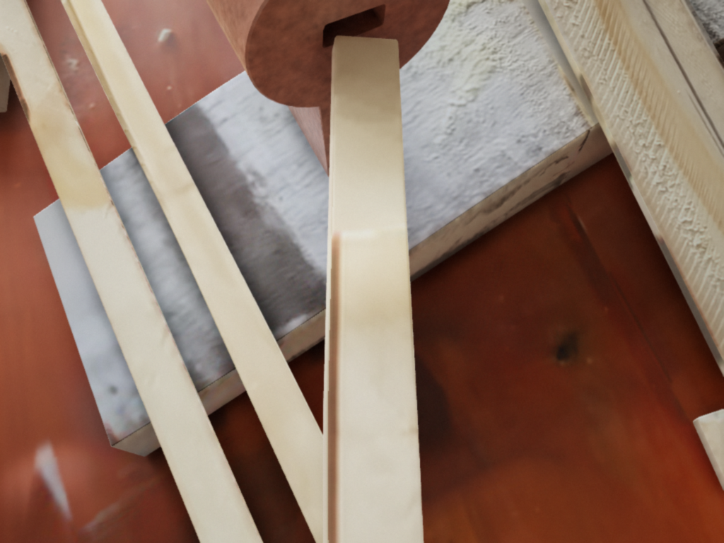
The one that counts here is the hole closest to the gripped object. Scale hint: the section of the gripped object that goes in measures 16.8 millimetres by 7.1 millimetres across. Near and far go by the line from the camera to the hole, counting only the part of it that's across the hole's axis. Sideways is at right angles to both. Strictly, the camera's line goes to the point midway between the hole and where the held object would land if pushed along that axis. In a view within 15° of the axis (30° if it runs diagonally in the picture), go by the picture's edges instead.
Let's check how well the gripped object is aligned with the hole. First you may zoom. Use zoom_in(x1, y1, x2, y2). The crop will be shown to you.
zoom_in(280, 0, 520, 240)
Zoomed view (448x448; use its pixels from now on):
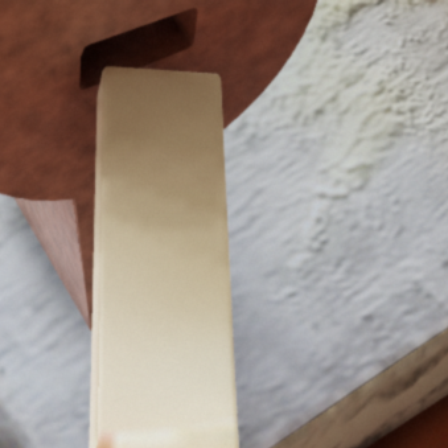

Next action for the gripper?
Swing the gripped object's back end 24 degrees right and 12 degrees away from the camera, pivoting on its leading end. Roll it 6 degrees counterclockwise, as seen from its back end. Then guide it straight in.

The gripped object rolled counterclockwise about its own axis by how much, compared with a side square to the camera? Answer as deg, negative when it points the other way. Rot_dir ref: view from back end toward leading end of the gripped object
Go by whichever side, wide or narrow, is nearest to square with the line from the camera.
-10

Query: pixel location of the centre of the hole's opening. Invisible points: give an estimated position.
(138, 49)

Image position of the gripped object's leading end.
(158, 81)

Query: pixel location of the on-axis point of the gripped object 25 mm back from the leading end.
(161, 229)

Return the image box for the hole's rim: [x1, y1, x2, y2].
[79, 9, 197, 87]

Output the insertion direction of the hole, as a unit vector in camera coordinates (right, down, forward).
[-0.46, -0.81, 0.37]

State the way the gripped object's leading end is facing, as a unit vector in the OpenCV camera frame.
[-0.01, -0.90, 0.44]

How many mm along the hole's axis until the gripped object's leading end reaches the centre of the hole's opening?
6.7 mm

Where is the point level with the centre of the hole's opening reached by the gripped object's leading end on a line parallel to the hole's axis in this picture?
(136, 47)

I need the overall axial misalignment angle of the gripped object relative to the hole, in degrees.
27
